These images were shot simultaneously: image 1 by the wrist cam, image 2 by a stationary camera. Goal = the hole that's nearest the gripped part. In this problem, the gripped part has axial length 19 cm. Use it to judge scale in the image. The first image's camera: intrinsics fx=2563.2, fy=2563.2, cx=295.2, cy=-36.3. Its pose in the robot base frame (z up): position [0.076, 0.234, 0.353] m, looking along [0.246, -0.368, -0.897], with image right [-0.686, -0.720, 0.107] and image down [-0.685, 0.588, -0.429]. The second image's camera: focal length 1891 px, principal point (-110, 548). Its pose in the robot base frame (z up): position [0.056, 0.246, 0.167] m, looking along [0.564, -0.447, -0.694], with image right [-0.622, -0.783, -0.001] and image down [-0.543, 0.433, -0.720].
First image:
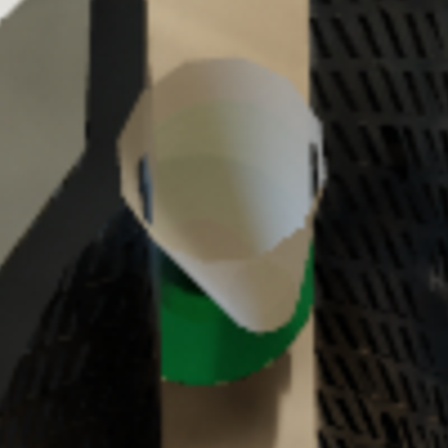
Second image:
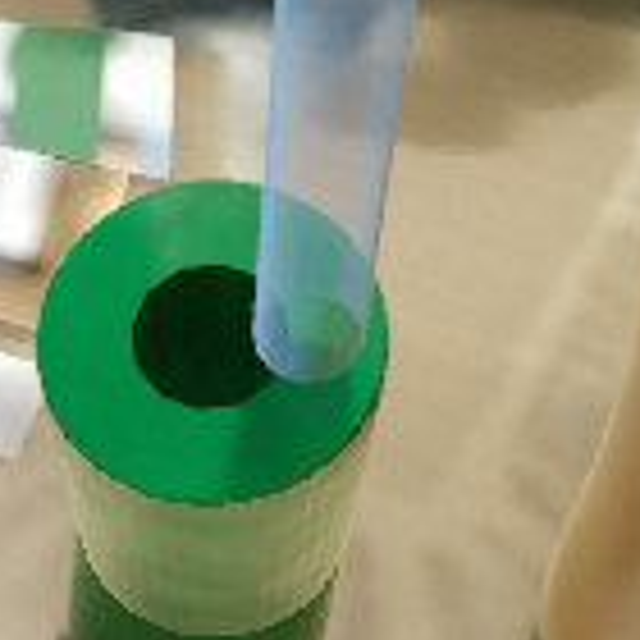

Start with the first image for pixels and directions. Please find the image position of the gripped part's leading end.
(262, 297)

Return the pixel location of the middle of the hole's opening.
(200, 271)

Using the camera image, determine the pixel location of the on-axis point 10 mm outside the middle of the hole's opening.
(194, 290)

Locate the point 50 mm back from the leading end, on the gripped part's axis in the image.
(257, 282)

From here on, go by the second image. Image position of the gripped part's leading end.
(308, 338)

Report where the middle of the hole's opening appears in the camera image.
(209, 336)

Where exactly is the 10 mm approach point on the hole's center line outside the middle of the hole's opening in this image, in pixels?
(208, 282)

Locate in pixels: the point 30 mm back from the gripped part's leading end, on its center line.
(341, 38)

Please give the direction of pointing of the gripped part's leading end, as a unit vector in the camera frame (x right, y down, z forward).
[0.12, 0.49, 0.86]

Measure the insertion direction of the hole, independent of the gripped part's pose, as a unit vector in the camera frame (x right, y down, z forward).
[0.17, 0.27, 0.95]

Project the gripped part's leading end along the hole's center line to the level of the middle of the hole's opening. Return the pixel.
(306, 357)

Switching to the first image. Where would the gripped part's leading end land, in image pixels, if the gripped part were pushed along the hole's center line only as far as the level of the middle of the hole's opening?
(263, 289)

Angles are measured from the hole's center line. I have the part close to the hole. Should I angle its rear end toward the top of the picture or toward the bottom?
Bottom

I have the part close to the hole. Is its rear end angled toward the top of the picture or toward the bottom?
Top

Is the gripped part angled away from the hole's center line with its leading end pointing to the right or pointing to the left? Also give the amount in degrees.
left, 2°

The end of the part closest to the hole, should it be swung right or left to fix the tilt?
It should be swung right.

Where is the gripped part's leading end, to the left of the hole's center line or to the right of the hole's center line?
right

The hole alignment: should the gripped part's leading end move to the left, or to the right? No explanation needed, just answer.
left
